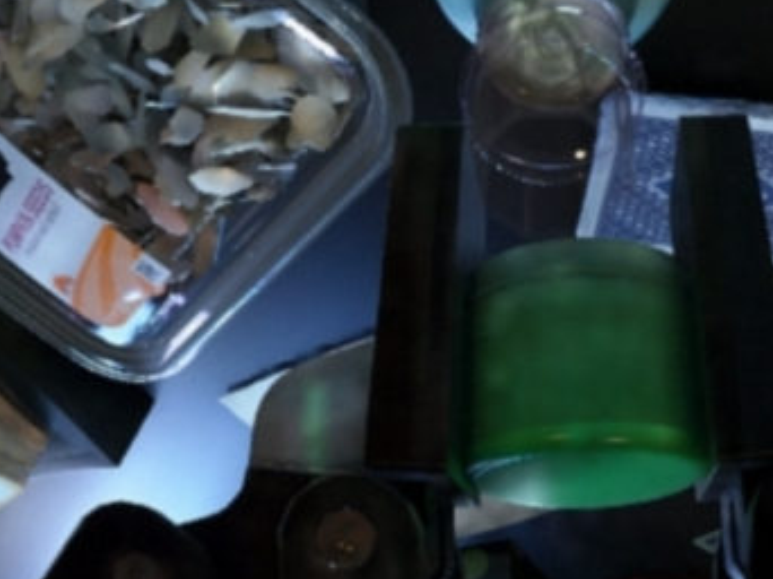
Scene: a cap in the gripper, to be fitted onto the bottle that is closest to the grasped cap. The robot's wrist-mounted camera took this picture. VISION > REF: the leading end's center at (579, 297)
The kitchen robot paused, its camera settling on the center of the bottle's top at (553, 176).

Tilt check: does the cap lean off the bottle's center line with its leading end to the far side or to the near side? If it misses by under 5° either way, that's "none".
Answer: Near side

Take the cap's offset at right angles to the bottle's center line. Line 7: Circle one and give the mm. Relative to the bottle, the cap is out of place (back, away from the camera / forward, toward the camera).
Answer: Back, away from the camera, 5.3 mm

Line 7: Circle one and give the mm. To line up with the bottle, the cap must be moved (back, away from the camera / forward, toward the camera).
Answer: Forward, toward the camera, 5.3 mm
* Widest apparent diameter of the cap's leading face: 241 px
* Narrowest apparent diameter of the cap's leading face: 111 px
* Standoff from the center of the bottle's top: 14.7 mm
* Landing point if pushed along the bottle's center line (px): (576, 211)
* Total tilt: 17°
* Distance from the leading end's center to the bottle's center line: 5.9 mm
